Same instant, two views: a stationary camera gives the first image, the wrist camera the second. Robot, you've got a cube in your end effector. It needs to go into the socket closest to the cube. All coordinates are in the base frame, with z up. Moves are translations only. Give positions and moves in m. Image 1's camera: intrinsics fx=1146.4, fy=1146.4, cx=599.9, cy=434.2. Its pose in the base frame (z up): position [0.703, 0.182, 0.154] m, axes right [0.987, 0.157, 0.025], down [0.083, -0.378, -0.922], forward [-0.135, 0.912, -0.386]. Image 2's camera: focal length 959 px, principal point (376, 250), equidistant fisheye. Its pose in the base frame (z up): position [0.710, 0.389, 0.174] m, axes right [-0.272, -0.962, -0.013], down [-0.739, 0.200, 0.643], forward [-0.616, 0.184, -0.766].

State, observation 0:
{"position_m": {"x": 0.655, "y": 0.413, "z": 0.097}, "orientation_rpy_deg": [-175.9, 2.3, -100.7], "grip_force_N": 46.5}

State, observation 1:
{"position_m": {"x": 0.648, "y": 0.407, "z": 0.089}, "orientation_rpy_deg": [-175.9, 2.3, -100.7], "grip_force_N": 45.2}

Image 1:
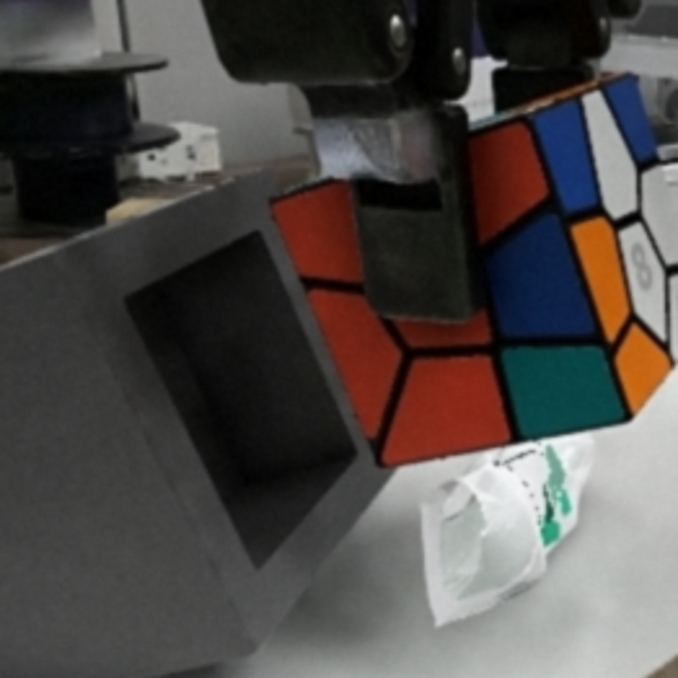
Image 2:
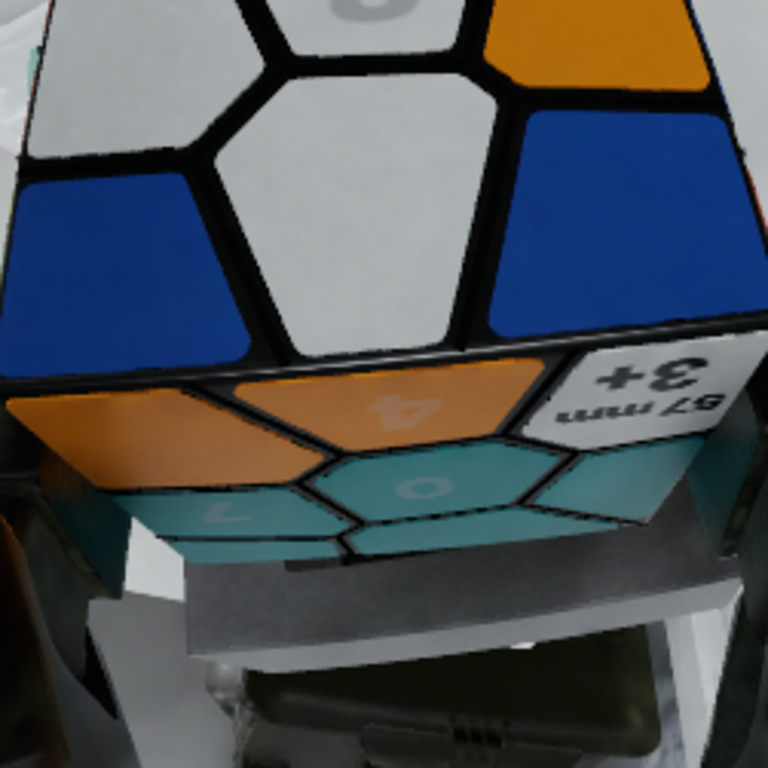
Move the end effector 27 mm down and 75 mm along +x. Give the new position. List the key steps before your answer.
Now at {"x": 0.648, "y": 0.407, "z": 0.089}
Move by {"x": 0.075, "y": 0.000, "z": -0.027}
x: 0.648 + 0.075 = 0.723
y: 0.407 + 0.000 = 0.407
z: 0.089 - 0.027 = 0.062
Answer: {"x": 0.723, "y": 0.407, "z": 0.062}
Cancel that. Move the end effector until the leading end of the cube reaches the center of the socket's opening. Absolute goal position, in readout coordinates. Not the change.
{"x": 0.615, "y": 0.408, "z": 0.065}
